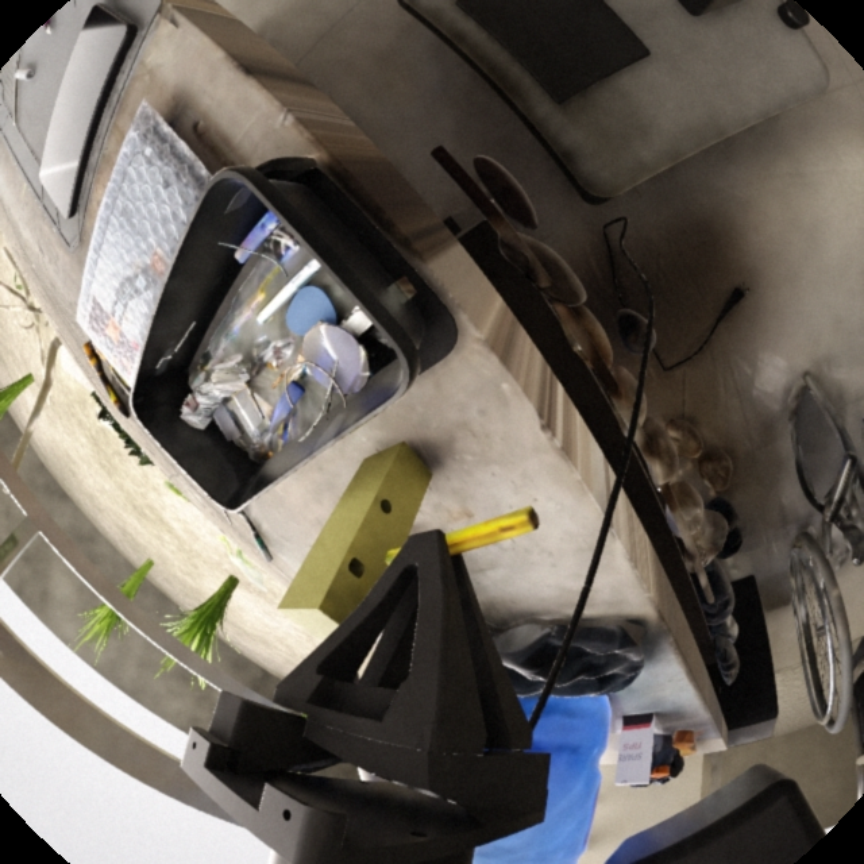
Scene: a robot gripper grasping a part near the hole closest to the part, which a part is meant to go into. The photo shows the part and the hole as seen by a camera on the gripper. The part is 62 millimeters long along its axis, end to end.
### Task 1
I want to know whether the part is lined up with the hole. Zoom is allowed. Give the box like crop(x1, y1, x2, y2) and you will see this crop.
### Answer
crop(330, 510, 470, 650)
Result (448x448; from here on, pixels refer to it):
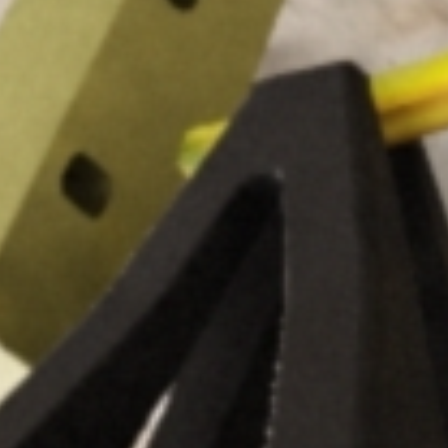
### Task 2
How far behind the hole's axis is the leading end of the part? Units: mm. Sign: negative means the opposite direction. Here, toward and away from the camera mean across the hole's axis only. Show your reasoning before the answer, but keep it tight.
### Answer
Leading end at (195, 163), hole at (87, 185)
Gap along the axis ≈ 20.8 mm
Pushed straight in, it lands at (87, 182)
Its miss has a component of 1.0 px away from the viewer
Scale that way ≈ 5.54 px/mm
Offset = 1.0 / 5.54 = 0.2 mm
=> 0.2
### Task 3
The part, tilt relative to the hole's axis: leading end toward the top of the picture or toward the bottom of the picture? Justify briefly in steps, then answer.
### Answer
Leading end at (195, 163)
30 mm back along its center line: (398, 105)
If it were straight, that would be at (388, 125)
The difference has a component of 17.3 px toward the top of the picture
At about 9.0 px/mm, that's 17.3 / 9.0 = 1.9 mm
Its rear end leans asin(1.9 / 30) = 4° that way, so its leading end points toward the bottom of the picture
=> down
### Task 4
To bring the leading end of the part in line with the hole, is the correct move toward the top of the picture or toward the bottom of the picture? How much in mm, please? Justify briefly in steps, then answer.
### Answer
Leading end at (195, 163), hole at (87, 185)
Gap along the axis ≈ 20.8 mm
Pushed straight in, it lands at (87, 182)
Its miss has a component of 3.5 px toward the top of the picture
Scale that way ≈ 7.35 px/mm
Offset = 3.5 / 7.35 = 0.5 mm
=> down, 0.5 mm
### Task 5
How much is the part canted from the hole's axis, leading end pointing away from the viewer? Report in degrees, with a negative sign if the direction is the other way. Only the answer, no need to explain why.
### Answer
-5
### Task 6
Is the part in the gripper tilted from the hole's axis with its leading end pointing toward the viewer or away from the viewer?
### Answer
toward
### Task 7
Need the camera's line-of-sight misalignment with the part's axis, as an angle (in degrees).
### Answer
51 degrees
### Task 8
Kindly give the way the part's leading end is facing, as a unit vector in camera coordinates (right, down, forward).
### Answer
[-0.81, 0.39, 0.44]
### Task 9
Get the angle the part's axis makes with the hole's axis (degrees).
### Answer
7 degrees
